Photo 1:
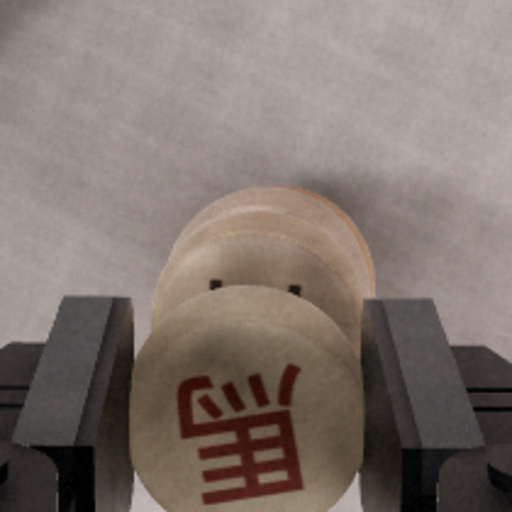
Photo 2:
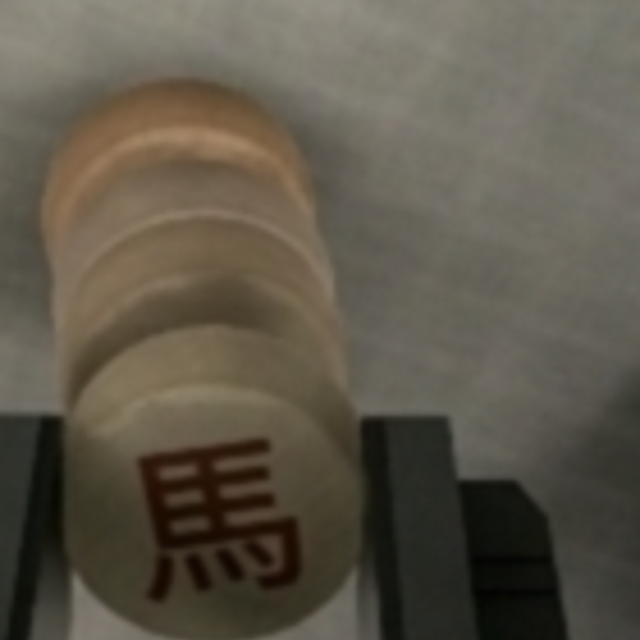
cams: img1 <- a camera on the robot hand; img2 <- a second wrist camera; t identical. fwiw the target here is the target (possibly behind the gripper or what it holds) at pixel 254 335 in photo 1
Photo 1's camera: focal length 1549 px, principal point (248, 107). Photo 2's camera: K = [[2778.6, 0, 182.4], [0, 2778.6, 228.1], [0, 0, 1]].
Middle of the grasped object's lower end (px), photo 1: (247, 389)
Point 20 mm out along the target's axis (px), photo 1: (234, 399)
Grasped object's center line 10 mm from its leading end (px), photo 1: (246, 431)
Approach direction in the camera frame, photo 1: [0.10, -0.18, 0.98]
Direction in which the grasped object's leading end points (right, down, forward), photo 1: [0.00, -0.24, 0.97]
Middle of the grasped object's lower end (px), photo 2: (214, 450)
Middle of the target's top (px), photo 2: (206, 397)
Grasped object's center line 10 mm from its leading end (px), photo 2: (212, 519)
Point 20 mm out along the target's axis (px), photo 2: (228, 541)
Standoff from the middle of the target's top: 11.0 mm
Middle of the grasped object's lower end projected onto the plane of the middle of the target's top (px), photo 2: (203, 374)
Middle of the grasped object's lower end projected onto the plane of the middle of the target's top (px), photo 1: (257, 355)
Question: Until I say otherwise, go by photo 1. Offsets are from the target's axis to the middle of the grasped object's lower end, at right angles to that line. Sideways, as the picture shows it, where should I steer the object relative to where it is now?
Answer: Further left
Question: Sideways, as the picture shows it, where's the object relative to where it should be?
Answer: Too far right
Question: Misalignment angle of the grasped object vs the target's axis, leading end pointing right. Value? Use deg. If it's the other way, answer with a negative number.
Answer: -7
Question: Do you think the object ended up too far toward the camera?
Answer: No
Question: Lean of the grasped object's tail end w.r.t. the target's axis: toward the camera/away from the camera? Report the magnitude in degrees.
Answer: Away, 2°
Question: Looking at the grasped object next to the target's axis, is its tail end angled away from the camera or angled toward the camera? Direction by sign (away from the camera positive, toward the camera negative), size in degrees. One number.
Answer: 2
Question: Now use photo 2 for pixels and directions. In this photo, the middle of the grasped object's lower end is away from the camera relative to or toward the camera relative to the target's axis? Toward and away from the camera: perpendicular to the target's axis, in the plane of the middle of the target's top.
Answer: Toward
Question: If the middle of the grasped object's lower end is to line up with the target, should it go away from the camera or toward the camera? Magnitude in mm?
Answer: Away, 2.4 mm
